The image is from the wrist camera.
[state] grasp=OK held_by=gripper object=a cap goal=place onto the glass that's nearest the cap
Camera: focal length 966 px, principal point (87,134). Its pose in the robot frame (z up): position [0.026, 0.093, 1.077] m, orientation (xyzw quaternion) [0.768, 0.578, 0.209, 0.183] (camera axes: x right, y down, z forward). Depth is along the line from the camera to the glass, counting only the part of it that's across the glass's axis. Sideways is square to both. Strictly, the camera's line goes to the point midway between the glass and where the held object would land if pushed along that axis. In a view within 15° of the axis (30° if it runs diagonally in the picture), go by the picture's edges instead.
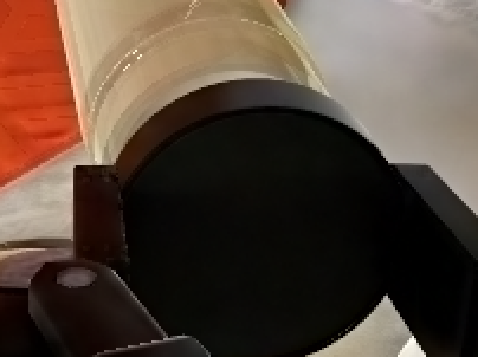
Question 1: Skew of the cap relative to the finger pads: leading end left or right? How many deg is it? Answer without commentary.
Right, 0.2 degrees
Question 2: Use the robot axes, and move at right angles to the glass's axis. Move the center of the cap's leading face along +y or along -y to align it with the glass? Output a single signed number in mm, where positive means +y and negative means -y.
-1.0
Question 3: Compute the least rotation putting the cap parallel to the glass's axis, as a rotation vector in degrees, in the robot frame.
[-3, 8, 0]
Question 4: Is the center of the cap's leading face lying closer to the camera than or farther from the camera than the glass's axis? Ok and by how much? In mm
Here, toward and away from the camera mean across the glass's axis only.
Farther, 3.7 mm
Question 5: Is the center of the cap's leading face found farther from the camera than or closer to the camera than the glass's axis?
Farther
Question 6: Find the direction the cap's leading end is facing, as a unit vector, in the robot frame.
[0.14, 0.05, -0.99]
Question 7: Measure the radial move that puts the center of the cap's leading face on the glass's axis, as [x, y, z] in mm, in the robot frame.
[-3.6, -1.0, 0.0]
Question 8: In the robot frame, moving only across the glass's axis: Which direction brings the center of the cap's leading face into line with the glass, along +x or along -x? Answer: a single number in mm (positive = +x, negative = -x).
-3.6
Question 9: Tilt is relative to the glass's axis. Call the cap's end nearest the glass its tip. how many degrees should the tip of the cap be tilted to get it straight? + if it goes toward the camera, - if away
+8.6°
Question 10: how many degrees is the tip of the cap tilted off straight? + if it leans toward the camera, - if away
-8.6°
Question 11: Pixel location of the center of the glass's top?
(223,166)
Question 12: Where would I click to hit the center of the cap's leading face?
(244,210)
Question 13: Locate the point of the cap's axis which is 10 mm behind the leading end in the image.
(255,239)
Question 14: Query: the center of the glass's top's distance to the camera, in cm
17.6 cm
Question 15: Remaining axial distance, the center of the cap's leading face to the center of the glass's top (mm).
9.3 mm
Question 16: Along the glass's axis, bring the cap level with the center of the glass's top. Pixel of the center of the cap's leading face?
(232,180)
